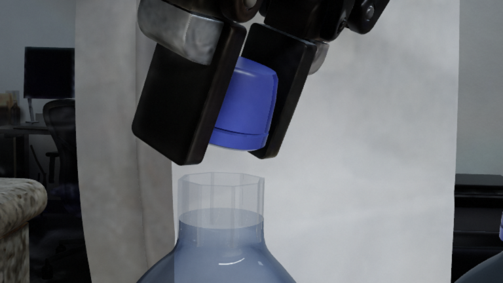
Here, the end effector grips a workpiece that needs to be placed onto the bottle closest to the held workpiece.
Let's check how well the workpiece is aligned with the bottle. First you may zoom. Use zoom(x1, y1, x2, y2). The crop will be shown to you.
zoom(140, 40, 340, 240)
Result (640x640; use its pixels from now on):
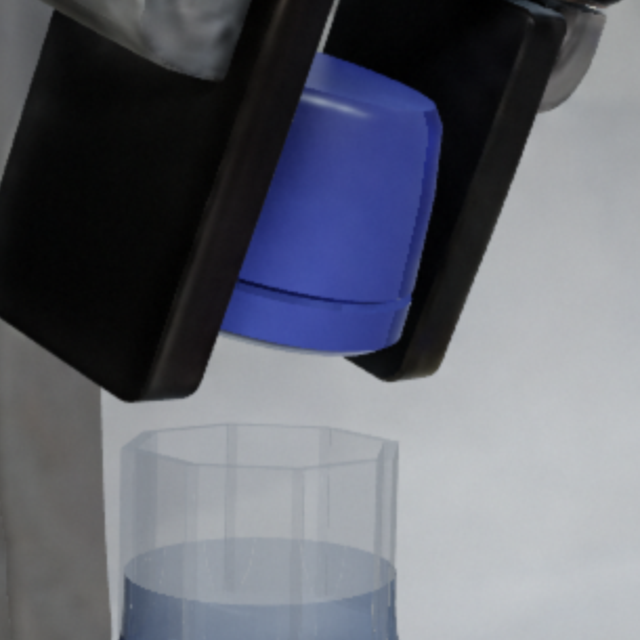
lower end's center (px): (231, 291)
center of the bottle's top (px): (264, 444)
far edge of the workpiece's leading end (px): (241, 251)
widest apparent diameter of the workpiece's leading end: 352 px
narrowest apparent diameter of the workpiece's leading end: 92 px
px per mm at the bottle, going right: 10.9
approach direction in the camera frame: [-0.03, 1.00, 0.09]
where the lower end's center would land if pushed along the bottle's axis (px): (227, 445)
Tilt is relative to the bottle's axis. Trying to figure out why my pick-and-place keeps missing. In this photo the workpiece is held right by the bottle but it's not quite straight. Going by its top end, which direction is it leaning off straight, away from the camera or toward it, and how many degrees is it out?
Toward the camera, 11°
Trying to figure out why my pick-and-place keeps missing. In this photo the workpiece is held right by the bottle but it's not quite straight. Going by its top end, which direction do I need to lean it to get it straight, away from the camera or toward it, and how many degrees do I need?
Away from the camera, 11°
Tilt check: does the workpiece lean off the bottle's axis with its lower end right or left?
left
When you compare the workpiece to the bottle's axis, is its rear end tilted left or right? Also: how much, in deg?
15 deg right
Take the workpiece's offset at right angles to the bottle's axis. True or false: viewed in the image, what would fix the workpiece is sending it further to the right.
True
